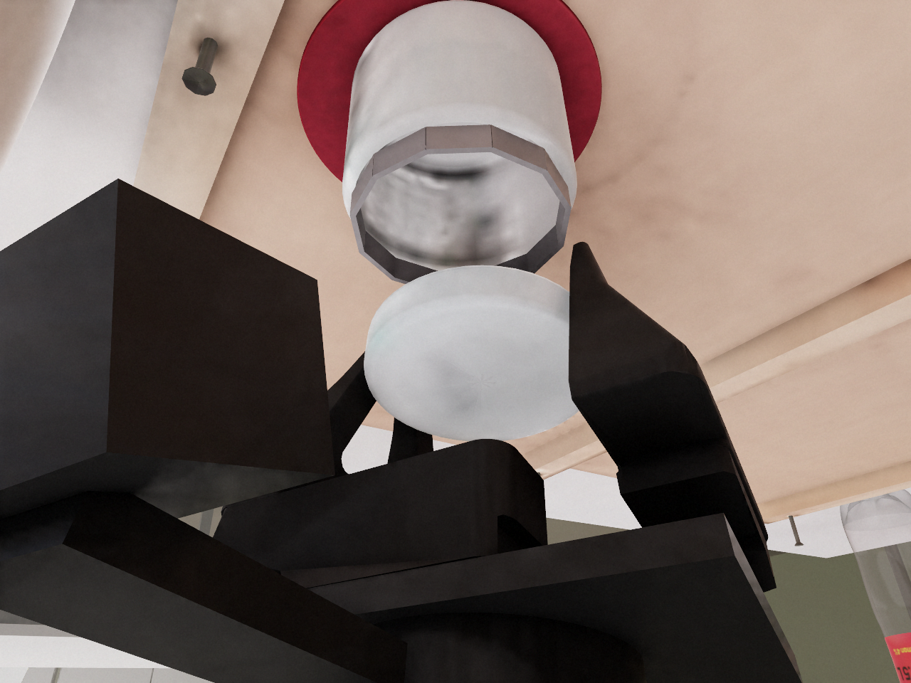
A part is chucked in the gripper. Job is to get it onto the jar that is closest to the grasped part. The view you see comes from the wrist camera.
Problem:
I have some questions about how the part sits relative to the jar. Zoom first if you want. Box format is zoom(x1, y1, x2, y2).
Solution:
zoom(280, 100, 760, 580)
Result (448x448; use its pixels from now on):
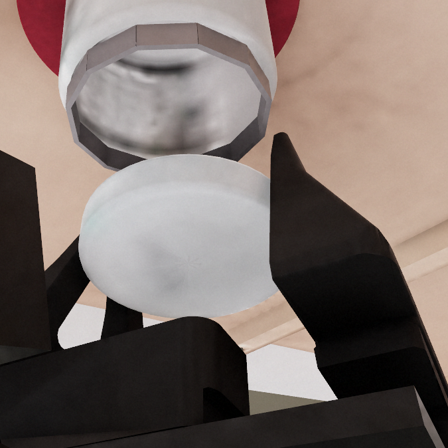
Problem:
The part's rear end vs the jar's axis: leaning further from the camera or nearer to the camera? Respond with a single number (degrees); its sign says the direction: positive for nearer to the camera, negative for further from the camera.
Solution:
10
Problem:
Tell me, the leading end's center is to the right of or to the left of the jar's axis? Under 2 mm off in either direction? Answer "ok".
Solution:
right
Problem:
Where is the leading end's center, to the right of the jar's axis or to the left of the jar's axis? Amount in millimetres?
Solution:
right, 4 mm
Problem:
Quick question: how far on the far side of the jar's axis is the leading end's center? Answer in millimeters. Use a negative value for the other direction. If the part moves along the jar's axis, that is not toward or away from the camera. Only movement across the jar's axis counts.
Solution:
26
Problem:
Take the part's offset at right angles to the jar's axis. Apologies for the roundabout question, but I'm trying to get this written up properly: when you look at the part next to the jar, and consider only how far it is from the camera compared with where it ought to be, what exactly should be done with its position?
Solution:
Move it closer to the camera
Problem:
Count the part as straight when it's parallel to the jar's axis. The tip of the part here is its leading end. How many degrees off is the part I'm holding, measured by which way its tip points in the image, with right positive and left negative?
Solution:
3°
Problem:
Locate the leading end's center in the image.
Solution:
x=187, y=233
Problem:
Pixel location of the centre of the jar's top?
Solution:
x=168, y=121
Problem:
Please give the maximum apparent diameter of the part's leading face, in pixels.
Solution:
214 px
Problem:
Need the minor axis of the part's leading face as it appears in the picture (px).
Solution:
138 px
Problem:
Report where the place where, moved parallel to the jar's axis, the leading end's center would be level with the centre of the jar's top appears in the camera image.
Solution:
x=185, y=178
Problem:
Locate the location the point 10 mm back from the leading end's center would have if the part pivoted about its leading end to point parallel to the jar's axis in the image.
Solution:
x=189, y=264
